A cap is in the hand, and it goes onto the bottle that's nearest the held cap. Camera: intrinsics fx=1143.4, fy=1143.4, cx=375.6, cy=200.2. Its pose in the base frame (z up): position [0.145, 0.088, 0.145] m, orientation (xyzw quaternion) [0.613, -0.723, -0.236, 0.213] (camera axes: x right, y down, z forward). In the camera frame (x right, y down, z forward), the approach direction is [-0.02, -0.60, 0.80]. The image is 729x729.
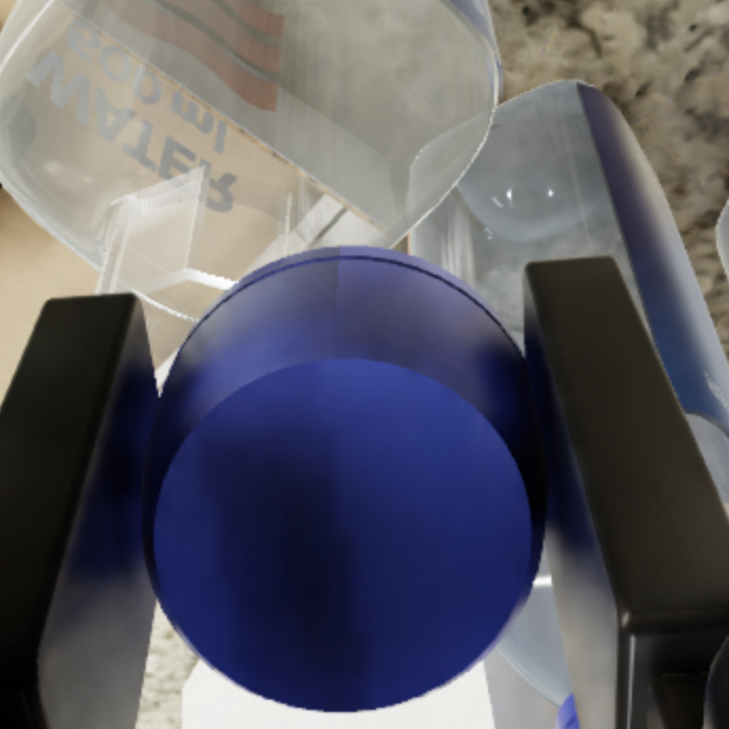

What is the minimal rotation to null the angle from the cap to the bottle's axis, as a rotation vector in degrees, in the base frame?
[-3, -28, 0]
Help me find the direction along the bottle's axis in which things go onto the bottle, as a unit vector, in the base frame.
[0.00, 0.00, -1.00]
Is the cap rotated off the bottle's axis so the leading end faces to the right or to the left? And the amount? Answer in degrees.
Right, 4°
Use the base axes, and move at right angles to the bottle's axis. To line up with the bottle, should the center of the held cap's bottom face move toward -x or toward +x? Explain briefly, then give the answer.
Move to the right ≈ -14.1 mm, along [-0.27, -0.96, 0.00]
Move further from the camera ≈ 13.5 mm, along [-0.96, 0.27, 0.00]
x: -14.1 × -0.27 + 13.5 × -0.96 = -9.2 mm
Answer: -x
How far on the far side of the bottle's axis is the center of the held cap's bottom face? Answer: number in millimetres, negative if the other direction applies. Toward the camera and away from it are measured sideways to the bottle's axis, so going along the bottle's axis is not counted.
-13.5
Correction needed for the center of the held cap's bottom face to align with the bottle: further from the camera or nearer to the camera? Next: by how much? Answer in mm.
Further, 13.5 mm
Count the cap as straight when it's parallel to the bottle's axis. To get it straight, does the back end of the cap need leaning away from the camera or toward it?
Away from the camera
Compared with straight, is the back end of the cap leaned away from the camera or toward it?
Toward the camera
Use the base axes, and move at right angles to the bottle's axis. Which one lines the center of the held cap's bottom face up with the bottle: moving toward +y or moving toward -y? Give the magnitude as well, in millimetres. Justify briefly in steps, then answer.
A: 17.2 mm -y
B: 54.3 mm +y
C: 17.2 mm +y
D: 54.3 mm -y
Move to the right ≈ -14.1 mm, along [-0.27, -0.96, 0.00]
Move further from the camera ≈ 13.5 mm, along [-0.96, 0.27, 0.00]
y: -14.1 × -0.96 + 13.5 × 0.27 = 17.2 mm
Answer: C
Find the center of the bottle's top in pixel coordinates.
[201, 363]
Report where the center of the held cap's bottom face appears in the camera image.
[348, 425]
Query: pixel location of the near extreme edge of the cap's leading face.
[372, 242]
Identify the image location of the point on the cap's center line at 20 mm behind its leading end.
[341, 530]
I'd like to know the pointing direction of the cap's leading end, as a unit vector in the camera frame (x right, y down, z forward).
[0.00, -0.16, 0.99]
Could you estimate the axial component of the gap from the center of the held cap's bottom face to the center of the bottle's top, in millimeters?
19.3 mm
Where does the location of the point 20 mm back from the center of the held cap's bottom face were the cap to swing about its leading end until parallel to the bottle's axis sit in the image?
[348, 640]
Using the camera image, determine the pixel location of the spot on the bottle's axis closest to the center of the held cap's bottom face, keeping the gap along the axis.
[179, 516]
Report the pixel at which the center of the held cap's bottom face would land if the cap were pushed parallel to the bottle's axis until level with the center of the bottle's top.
[348, 275]
